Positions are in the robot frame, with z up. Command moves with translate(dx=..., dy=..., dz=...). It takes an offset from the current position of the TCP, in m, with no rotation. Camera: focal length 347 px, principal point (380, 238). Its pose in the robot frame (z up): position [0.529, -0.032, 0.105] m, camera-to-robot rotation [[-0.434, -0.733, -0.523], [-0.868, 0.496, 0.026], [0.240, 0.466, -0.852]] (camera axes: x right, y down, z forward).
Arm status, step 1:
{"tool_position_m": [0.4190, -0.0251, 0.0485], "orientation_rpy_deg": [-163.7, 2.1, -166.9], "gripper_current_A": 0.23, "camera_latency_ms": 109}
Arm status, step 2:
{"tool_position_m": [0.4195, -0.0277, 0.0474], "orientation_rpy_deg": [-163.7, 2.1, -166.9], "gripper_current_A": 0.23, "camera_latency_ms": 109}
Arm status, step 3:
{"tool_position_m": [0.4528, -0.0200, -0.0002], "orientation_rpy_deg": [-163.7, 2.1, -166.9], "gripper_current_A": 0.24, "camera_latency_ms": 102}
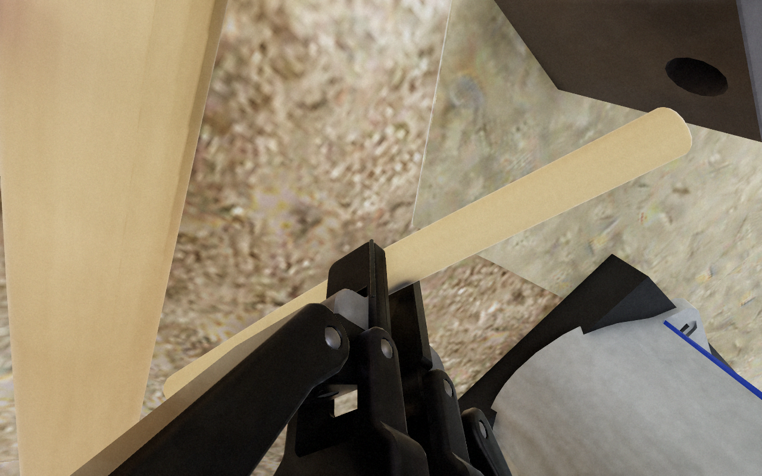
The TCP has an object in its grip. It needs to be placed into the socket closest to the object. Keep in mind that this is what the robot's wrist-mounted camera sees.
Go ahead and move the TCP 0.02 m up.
translate(dx=0.0000, dy=0.0000, dz=0.0200)
